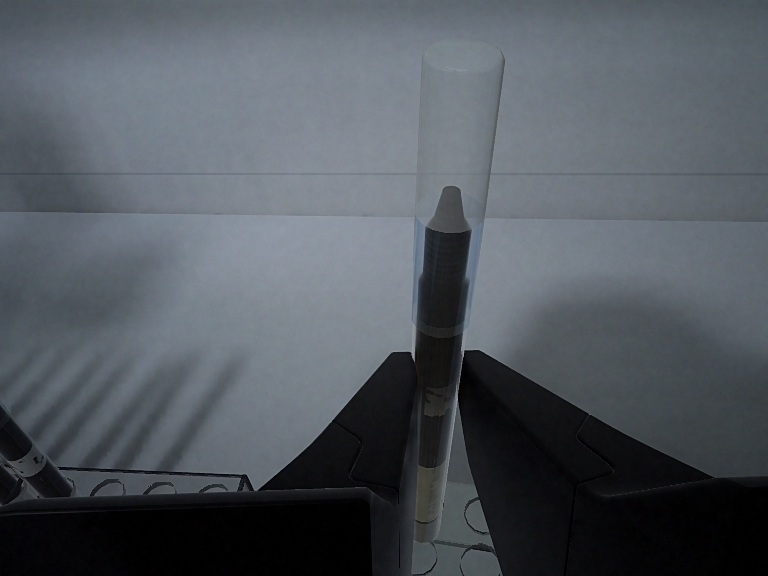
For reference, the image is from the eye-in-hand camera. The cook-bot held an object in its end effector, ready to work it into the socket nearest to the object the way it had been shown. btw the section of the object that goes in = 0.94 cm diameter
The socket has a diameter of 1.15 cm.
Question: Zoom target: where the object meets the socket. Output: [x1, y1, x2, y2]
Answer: [350, 426, 500, 576]
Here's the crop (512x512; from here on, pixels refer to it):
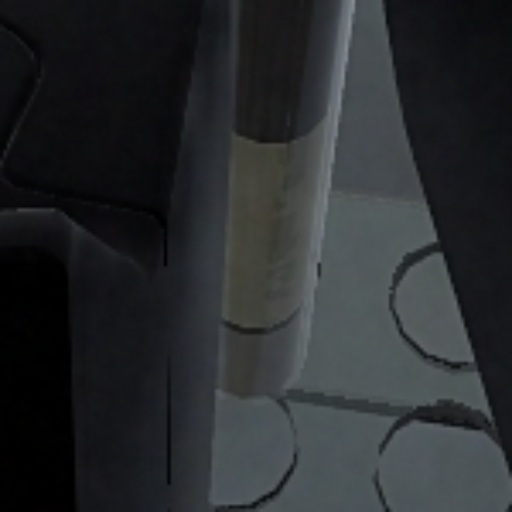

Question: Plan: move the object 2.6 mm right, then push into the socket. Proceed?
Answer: Not yet. That move goes the wrong way. Tilt the object's back end 5.0° left and 2.7° away from the camera, pivoting on its bottom. Shift the object 2.6 mm left. Then guide it straight in.

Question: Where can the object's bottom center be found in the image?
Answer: (247, 346)

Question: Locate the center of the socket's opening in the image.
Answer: (229, 437)

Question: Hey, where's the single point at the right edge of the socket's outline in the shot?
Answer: (295, 428)

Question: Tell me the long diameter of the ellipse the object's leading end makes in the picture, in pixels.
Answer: 120 px

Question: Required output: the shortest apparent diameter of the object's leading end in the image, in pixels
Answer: 113 px

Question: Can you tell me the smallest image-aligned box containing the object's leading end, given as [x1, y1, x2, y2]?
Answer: [189, 289, 306, 405]

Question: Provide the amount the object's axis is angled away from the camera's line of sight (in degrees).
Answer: 23.2°

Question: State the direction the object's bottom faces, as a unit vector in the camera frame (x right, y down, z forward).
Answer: [0.01, 0.72, 0.70]

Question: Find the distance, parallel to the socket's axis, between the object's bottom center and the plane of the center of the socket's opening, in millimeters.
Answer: 18.3 mm

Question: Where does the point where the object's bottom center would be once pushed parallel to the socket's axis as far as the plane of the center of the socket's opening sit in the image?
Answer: (259, 442)

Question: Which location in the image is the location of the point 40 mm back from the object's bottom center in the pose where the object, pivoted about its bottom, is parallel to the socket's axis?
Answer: (214, 74)
